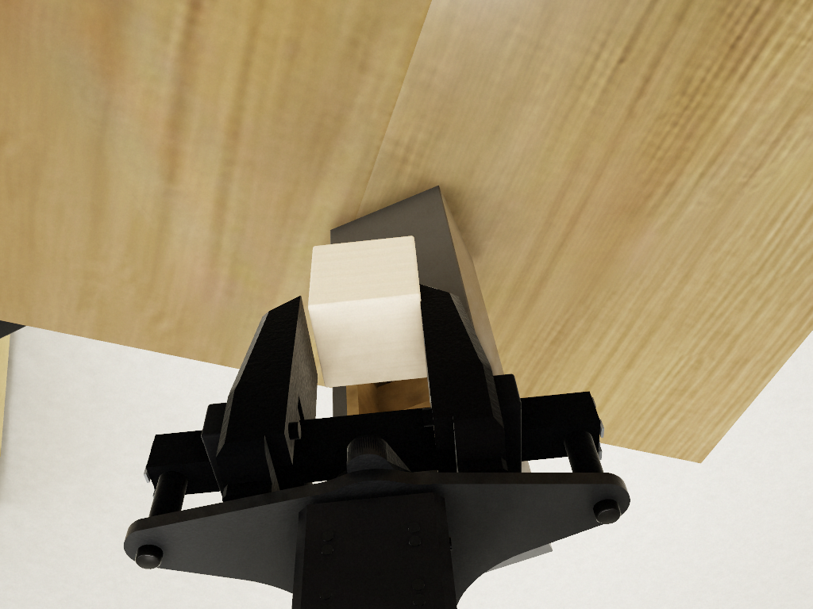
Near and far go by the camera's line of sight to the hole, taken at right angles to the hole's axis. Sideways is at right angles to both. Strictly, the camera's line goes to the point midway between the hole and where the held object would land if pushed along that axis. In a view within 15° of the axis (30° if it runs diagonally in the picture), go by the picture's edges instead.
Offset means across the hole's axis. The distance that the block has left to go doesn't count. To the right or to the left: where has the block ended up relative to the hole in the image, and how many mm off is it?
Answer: To the left, 4.5 mm
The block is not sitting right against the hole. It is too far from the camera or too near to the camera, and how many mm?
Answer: Too near to the camera, by 7.7 mm.
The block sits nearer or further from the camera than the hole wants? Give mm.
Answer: Nearer, 7.7 mm.
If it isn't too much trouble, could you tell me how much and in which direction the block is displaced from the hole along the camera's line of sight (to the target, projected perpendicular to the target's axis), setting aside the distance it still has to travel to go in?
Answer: 7.7 mm toward the camera
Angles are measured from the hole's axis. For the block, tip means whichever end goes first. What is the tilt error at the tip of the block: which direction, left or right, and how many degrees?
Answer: Left, 17°
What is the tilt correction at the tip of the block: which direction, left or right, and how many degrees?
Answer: Right, 17°
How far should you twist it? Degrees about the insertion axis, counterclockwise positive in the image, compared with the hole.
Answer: +2
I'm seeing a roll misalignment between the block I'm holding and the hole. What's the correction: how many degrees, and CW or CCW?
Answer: 2° CCW
